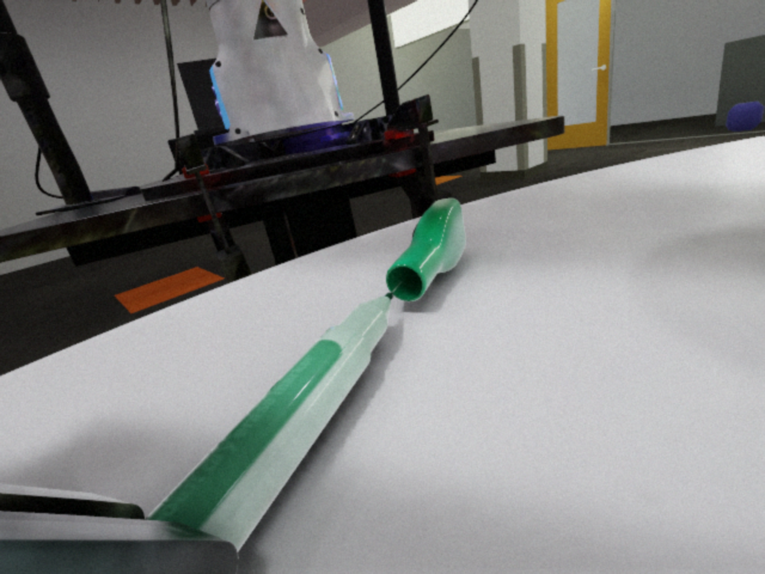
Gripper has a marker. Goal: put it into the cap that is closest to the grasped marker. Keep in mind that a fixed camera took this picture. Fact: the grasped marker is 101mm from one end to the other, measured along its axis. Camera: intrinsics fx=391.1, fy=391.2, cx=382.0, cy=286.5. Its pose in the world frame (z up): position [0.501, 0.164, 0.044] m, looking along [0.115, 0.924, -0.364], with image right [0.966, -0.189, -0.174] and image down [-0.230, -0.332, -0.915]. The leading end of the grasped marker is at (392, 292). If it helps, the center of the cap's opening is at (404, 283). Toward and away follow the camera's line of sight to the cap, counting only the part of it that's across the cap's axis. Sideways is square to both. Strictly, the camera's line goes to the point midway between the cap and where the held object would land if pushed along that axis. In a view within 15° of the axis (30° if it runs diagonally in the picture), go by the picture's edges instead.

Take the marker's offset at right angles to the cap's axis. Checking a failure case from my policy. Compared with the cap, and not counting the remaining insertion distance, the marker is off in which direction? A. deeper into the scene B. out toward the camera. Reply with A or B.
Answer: A

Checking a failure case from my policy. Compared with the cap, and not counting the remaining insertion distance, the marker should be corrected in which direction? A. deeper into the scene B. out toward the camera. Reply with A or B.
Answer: B

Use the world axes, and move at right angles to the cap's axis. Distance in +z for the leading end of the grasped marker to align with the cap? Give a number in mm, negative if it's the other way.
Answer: 1.2

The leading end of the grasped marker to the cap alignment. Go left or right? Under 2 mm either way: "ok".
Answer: ok

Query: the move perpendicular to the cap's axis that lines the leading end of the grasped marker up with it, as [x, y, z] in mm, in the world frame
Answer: [2.1, -1.5, 1.2]

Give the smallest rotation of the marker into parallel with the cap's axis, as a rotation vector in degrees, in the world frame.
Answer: [1, -1, 0]

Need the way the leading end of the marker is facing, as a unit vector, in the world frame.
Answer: [0.55, 0.83, 0.02]

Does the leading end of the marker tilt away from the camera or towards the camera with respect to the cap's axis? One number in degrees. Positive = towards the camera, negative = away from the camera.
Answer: -1

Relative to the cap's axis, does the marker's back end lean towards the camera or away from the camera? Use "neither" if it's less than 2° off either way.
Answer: neither

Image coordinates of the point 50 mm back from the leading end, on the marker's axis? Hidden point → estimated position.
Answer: (265, 447)

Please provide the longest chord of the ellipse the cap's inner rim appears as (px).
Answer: 36 px

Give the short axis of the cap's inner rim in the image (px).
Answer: 30 px

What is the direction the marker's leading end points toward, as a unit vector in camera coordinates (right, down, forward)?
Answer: [0.38, -0.42, 0.83]

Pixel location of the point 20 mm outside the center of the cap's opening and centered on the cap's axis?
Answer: (372, 325)

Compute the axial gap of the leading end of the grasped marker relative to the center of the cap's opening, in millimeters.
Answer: 2.5 mm

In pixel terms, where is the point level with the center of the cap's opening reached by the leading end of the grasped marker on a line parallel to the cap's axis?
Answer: (396, 287)

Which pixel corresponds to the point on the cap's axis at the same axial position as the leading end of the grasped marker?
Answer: (401, 287)

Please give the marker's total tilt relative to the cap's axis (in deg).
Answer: 1°
